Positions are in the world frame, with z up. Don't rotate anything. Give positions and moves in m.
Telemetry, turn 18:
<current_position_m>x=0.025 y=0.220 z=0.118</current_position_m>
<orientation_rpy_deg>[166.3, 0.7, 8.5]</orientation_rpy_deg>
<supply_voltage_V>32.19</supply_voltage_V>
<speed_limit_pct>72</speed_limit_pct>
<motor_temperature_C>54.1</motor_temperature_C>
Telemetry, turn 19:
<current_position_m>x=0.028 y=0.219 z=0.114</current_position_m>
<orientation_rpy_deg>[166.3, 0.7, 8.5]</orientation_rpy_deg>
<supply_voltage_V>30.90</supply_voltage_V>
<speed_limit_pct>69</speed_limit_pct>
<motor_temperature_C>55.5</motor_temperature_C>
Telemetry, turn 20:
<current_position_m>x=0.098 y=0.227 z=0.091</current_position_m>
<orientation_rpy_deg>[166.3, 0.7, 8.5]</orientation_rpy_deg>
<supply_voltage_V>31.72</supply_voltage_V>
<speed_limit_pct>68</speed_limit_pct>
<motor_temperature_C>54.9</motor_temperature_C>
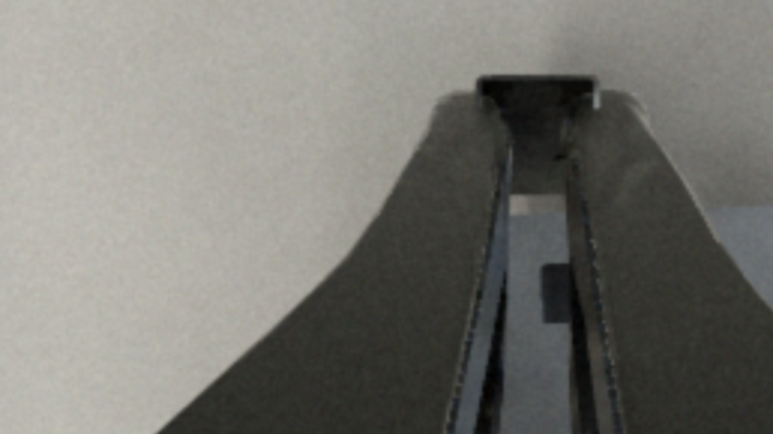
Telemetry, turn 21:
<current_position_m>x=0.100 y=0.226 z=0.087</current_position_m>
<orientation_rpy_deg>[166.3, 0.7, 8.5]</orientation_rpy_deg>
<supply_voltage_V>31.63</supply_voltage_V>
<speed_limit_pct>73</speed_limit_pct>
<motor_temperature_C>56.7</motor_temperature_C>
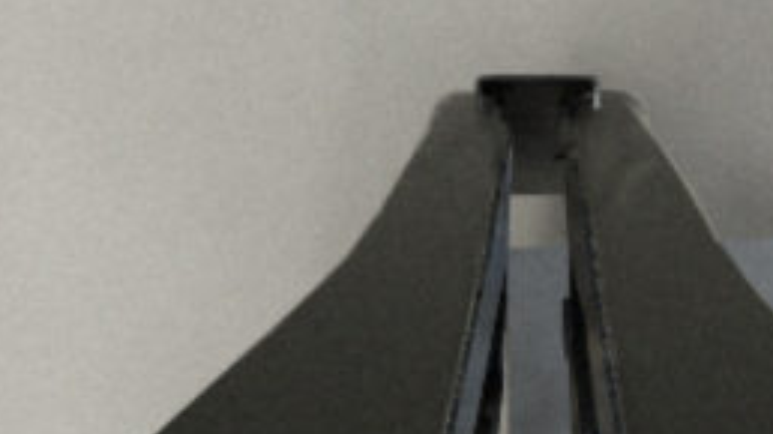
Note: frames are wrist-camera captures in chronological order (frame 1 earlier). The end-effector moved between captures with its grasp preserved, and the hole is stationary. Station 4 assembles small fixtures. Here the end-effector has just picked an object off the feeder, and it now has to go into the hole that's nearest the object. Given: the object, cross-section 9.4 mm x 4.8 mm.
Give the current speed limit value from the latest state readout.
73%
